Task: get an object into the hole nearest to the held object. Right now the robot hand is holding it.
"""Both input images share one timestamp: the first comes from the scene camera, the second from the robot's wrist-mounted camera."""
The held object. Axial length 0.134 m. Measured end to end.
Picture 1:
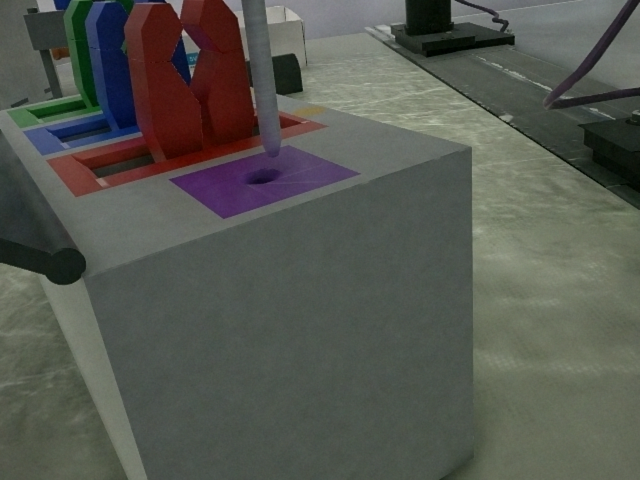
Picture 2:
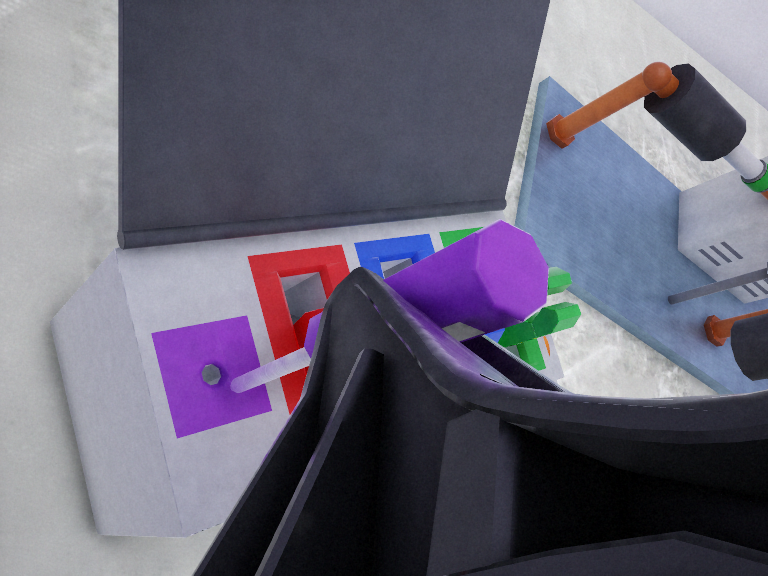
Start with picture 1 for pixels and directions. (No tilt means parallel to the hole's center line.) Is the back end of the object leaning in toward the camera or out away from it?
toward
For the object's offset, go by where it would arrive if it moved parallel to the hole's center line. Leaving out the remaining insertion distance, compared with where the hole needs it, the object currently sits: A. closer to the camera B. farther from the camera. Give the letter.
B
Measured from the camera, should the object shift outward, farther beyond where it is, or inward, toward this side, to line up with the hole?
Inward
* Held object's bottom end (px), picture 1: (273, 156)
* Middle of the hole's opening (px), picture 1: (260, 176)
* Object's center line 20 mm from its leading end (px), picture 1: (262, 73)
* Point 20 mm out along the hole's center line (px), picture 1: (247, 91)
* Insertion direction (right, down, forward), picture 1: [0.11, 0.90, 0.43]
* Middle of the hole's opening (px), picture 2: (213, 373)
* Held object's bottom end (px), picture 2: (233, 387)
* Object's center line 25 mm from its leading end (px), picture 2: (263, 374)
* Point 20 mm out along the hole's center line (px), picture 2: (239, 362)
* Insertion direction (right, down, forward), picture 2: [-0.58, 0.27, 0.77]
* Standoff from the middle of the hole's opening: 2.5 mm
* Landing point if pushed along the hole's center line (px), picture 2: (230, 388)
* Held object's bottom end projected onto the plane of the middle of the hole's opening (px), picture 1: (274, 165)
